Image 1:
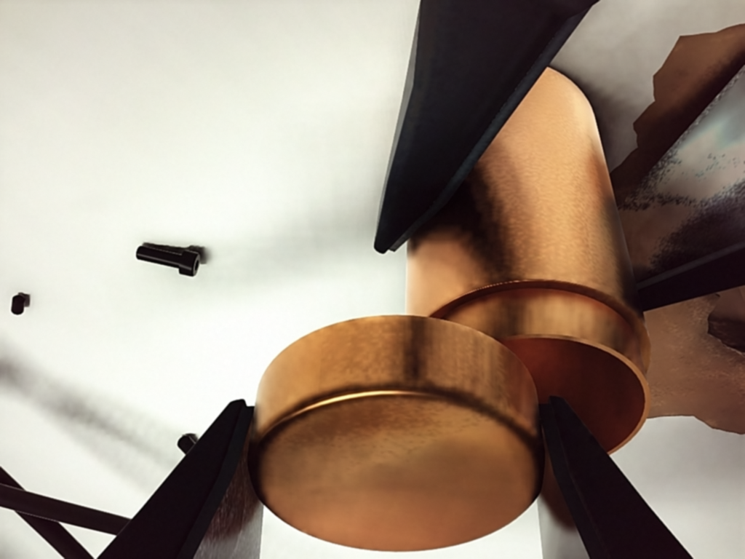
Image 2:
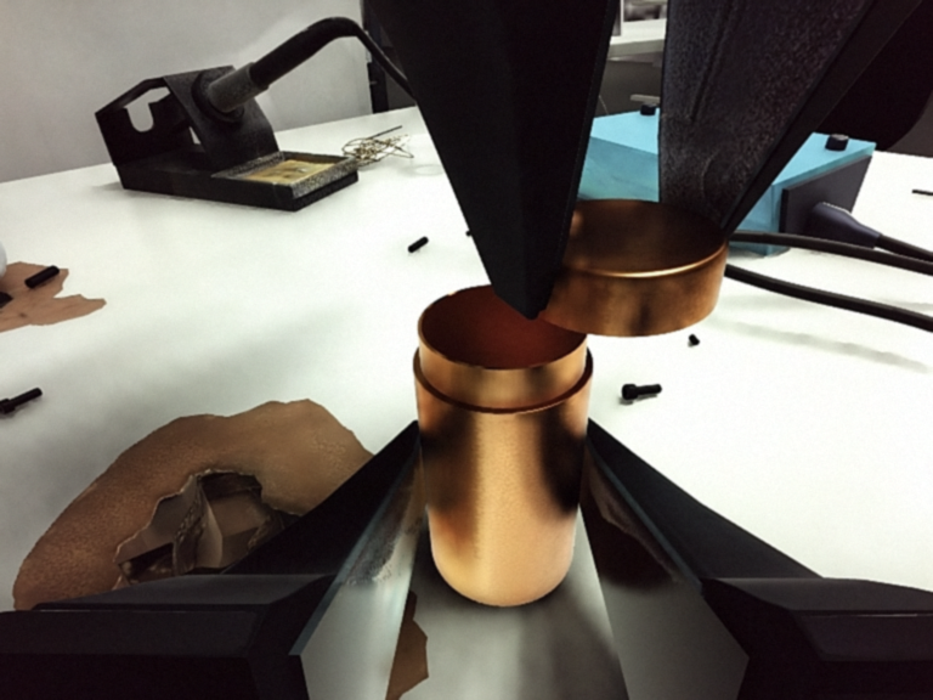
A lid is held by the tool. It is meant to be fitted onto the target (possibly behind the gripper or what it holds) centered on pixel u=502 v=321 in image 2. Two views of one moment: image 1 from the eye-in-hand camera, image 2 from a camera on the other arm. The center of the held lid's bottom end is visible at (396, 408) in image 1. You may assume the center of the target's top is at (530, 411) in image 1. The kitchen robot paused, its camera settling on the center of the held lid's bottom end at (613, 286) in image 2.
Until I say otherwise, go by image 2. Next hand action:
Shift the lid 18.9 mm left and 3.3 mm toward the camera. Then slide it straight on.
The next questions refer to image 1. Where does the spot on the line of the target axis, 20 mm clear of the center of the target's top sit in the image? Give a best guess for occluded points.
(545, 554)
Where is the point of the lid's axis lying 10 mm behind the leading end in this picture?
(396, 481)
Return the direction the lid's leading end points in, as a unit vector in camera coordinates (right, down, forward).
[0.02, -0.70, 0.71]
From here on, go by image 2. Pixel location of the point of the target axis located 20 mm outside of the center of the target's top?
(502, 212)
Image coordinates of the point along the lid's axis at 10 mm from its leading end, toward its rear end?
(618, 231)
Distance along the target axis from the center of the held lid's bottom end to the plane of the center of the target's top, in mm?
6.1 mm
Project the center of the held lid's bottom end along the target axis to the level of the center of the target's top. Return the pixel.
(609, 317)
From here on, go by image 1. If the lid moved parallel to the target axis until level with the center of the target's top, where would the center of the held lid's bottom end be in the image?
(397, 368)
